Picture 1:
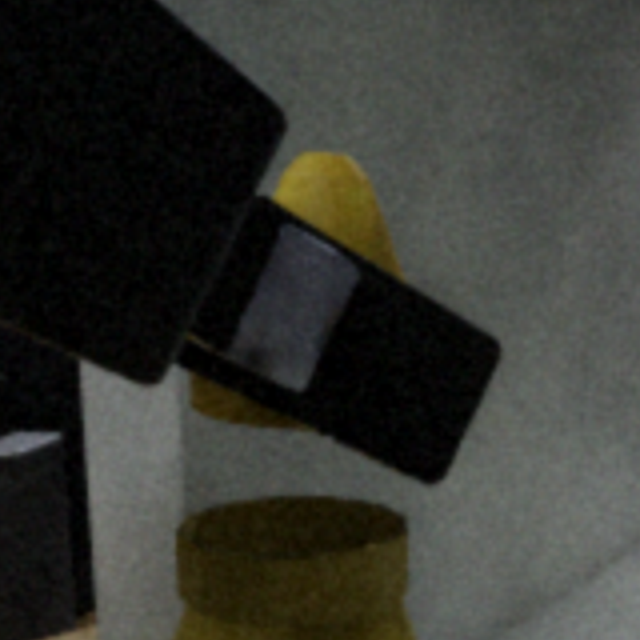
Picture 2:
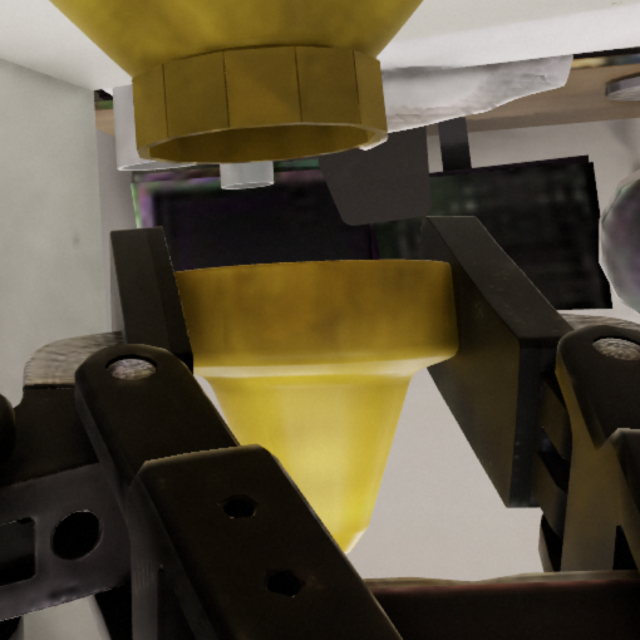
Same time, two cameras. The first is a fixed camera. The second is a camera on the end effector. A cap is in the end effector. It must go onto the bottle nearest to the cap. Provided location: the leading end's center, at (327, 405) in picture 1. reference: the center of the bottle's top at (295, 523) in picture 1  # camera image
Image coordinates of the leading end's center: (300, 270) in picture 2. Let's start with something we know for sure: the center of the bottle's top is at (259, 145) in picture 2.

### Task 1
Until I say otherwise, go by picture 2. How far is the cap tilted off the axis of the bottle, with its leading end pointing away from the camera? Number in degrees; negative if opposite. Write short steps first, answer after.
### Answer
Leading end at (300, 270)
30 mm back along its center line: (318, 508)
If it were straight, that would be at (323, 508)
The difference has a component of 0.3 px nearer to the camera
At about 1.14 px/mm, that's 0.3 / 1.14 = 0.3 mm
Its rear end leans asin(0.3 / 30) = 1° that way, so its leading end points further from the camera
So: 1
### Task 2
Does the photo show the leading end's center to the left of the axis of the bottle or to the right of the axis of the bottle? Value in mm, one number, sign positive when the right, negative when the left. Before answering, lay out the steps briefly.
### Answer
Leading end at (300, 270), bottle at (259, 145)
Gap along the axis ≈ 16.0 mm
Pushed straight on, it lands at (289, 152)
Its miss has a component of 29.8 px to the right
Scale that way ≈ 7.6 px/mm
Offset = 29.8 / 7.6 = 3.9 mm
So: 3.9
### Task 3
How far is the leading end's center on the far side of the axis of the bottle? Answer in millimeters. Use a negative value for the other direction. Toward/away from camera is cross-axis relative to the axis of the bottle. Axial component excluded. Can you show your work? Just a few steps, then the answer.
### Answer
Picture 2: leading end at (300, 270), bottle at (259, 145)
Picture 1: leading end at (327, 405), bottle at (295, 523)
Let g be the gap along the axis, d the offset away from picture 2's camera, and s the offset to the right in picture 2
s ≈ 3.9 mm
In picture 2 it looks 17.0 mm out along the axis: 0.99 g + 0.15 d = 17.0
In picture 1 it looks 4.8 mm across the axis (right is positive): 0.86 d - 0.51 s = 4.8
Solving: g = 16.0 mm, d = 7.9 mm
So: 7.9
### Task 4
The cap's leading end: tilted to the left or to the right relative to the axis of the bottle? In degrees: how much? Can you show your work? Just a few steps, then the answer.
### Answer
Leading end at (300, 270)
30 mm back along its center line: (318, 508)
If it were straight, that would be at (323, 508)
The difference has a component of 4.7 px to the left
At about 7.96 px/mm, that's 4.7 / 7.96 = 0.6 mm
Its rear end leans asin(0.6 / 30) = 1° that way, so its leading end points to the right
So: Right, 1 degree
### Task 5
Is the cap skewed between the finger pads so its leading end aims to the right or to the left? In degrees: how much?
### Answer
0 degrees
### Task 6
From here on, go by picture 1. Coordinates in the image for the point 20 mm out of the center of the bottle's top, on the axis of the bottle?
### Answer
(293, 384)
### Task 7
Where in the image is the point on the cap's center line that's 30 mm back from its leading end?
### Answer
(326, 194)
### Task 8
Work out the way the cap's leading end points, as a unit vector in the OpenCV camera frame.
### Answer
[-0.05, 0.97, 0.25]
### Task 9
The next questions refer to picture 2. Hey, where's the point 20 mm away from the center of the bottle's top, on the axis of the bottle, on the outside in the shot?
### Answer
(273, 301)
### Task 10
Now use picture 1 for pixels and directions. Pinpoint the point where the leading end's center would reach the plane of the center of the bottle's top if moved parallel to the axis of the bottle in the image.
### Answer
(328, 509)
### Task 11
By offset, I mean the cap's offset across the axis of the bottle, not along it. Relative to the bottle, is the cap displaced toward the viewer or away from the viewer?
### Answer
Away from the viewer
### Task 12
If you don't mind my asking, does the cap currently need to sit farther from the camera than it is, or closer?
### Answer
closer
